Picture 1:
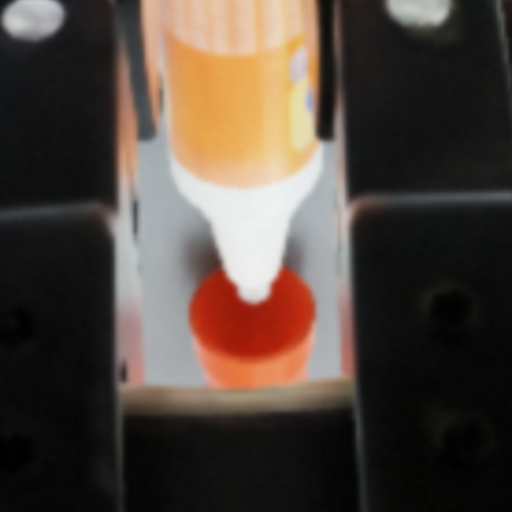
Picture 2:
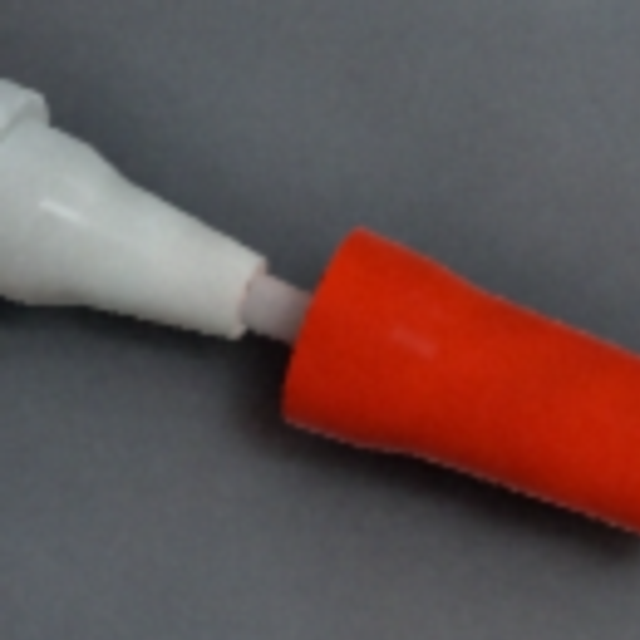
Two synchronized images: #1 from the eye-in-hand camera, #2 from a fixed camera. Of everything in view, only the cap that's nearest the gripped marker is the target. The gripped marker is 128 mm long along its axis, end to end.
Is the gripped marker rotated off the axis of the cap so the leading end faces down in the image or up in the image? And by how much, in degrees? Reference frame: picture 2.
0°

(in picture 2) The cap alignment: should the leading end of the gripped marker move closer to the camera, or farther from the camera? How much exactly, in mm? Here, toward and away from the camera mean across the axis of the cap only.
closer, 1.9 mm
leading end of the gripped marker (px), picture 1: [254, 293]
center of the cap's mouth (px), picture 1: [252, 310]
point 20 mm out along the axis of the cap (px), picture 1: [244, 199]
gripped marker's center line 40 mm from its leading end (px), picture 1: [240, 54]
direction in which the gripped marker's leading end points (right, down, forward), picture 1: [0.01, 0.66, 0.75]
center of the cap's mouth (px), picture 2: [323, 325]
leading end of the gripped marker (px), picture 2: [319, 325]
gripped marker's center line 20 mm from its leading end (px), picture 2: [46, 220]
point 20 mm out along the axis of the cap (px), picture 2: [48, 220]
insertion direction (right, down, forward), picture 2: [0.93, 0.35, 0.06]
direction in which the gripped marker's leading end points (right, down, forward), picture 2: [0.93, 0.36, 0.06]
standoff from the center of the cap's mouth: 0.6 mm
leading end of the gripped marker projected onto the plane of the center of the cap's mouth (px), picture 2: [327, 329]
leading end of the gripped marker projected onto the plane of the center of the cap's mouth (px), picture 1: [254, 297]

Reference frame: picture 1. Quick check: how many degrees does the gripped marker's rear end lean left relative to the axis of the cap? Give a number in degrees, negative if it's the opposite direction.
0
